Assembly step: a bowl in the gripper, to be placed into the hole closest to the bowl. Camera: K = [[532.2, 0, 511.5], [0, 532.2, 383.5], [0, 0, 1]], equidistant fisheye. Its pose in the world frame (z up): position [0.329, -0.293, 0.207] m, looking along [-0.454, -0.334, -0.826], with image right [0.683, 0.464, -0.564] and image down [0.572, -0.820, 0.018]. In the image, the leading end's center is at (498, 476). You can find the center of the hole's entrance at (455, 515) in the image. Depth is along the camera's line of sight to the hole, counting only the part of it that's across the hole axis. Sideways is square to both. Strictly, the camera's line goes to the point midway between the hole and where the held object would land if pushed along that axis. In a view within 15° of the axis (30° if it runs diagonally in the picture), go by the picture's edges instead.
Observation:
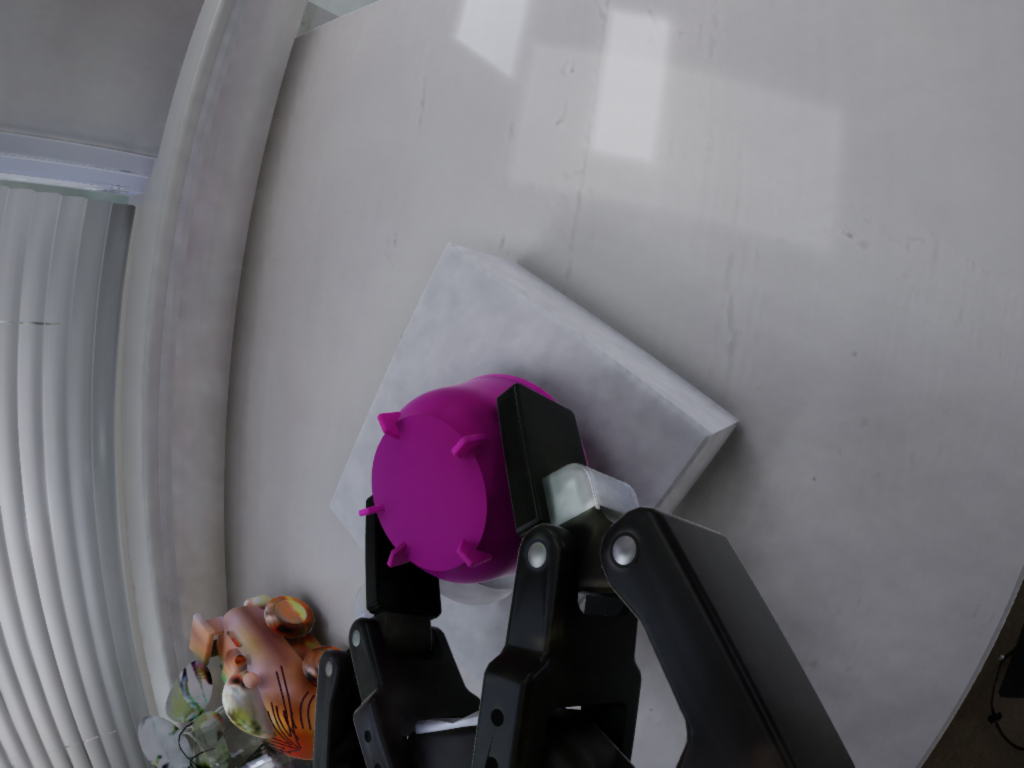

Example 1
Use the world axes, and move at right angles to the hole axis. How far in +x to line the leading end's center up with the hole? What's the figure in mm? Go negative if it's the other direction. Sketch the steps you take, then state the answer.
Move down in the image ≈ 8.1 mm, along [0.82, -0.57, 0.00]
Move away from the camera ≈ 27.9 mm, along [-0.57, -0.82, 0.00]
x: 8.1 × 0.82 + 27.9 × -0.57 = -9.3 mm
Final answer: -9.3

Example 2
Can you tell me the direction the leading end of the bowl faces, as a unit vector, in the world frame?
[0.01, -0.01, -1.00]

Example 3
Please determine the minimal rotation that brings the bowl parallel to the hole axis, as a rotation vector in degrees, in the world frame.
[0, 1, 0]

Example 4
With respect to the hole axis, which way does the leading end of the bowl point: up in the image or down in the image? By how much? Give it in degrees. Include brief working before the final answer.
Leading end at (498, 476)
30 mm back along its center line: (427, 493)
If it were straight, that would be at (428, 494)
The difference has a component of 1.5 px up in the image
At about 4.01 px/mm, that's 1.5 / 4.01 = 0.4 mm
Its rear end leans asin(0.4 / 30) = 1° that way, so its leading end points down in the image
Final answer: down, 1 degree

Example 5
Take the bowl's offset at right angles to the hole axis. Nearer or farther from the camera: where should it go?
farther

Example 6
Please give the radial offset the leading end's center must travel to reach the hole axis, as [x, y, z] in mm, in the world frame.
[-9.2, -27.5, 0.0]

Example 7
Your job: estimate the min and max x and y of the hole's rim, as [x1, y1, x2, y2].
[390, 421, 536, 604]

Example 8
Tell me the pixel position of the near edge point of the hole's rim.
(531, 494)

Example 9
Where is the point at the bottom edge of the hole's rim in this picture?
(484, 604)

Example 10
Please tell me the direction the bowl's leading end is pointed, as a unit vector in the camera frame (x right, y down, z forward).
[0.57, -0.01, 0.82]

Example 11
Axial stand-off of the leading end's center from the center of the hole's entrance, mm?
7.3 mm

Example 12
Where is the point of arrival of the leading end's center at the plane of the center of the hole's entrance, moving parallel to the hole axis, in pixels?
(512, 472)

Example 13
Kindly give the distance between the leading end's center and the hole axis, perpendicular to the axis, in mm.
29.0 mm
